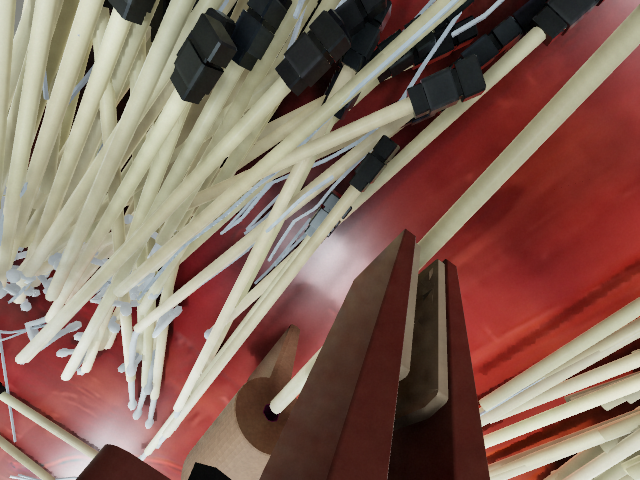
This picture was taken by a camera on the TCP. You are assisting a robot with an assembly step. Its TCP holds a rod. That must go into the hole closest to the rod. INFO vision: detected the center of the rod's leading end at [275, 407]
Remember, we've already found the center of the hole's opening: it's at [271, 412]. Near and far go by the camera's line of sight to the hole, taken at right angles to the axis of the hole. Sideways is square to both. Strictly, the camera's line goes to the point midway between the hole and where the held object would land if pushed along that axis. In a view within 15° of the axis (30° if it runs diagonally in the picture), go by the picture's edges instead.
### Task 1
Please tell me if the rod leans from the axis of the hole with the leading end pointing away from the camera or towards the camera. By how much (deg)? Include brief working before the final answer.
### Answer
Leading end at [275, 407]
50 mm back along its center line: [360, 317]
If it were straight, that would be at [358, 315]
The difference has a component of 0.4 px towards the camera
At about 1.58 px/mm, that's 0.4 / 1.58 = 0.3 mm
Its rear end leans asin(0.3 / 50) = 0° that way
Answer: 0°
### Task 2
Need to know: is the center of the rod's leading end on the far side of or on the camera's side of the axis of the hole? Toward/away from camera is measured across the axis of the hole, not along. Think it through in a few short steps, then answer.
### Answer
Leading end at [275, 407], hole at [271, 412]
Gap along the axis ≈ 6.8 mm
Pushed straight in, it lands at [266, 417]
Its miss has a component of 6.5 px towards the camera
Scale that way ≈ 2.31 px/mm
Offset = 6.5 / 2.31 = 2.8 mm
Answer: camera's side
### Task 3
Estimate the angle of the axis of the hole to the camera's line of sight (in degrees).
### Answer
41°
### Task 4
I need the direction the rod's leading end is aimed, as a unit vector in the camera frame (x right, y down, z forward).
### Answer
[-0.56, 0.74, 0.38]
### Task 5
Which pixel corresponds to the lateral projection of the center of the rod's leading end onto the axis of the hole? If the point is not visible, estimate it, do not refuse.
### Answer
[280, 402]
